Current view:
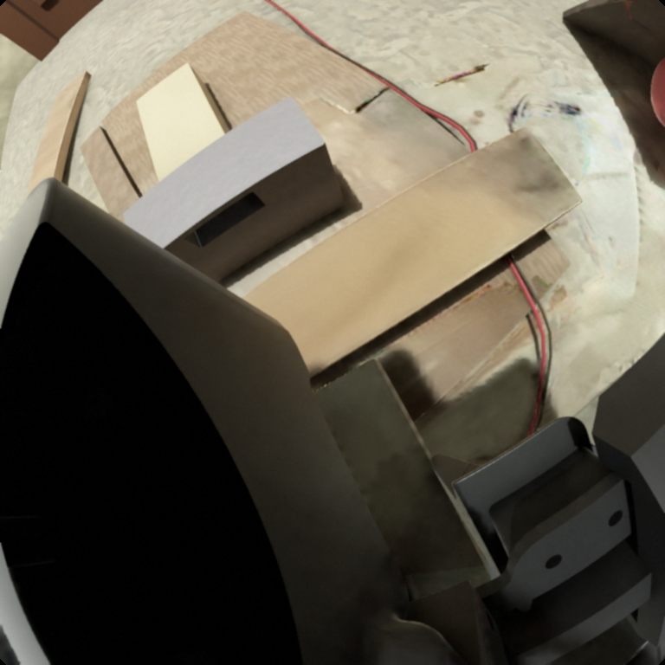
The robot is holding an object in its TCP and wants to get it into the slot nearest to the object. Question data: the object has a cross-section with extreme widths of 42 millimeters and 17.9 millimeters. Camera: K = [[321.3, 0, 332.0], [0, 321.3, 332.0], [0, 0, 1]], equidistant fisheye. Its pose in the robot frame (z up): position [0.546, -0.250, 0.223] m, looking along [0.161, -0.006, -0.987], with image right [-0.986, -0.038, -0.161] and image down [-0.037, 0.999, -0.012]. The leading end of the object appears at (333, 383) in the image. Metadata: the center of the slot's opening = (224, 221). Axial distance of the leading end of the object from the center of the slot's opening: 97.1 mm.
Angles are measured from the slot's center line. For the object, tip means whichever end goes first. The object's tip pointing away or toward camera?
away
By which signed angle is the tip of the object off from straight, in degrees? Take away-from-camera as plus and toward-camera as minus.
+11.4°
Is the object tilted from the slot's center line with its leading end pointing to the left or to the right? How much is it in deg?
0.7° right
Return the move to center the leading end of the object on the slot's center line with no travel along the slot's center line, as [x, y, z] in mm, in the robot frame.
[11.4, 6.7, -6.4]
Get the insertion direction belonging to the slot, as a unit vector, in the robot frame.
[0.51, -0.86, 0.00]
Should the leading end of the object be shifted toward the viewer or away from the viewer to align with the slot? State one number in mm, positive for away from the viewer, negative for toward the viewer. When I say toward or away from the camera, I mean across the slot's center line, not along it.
9.5
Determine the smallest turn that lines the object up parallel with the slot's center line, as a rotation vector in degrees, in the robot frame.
[-10, -6, -2]
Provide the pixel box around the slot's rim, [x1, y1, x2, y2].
[183, 191, 266, 248]
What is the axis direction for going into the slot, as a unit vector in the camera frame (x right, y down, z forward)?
[-0.47, -0.88, 0.09]
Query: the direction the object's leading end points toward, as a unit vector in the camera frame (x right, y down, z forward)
[-0.46, -0.84, 0.28]
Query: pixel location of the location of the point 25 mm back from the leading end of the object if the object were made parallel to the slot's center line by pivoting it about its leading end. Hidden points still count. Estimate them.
(360, 434)
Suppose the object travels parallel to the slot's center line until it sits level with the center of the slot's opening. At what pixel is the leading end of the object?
(240, 202)
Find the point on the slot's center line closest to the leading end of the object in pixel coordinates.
(310, 394)
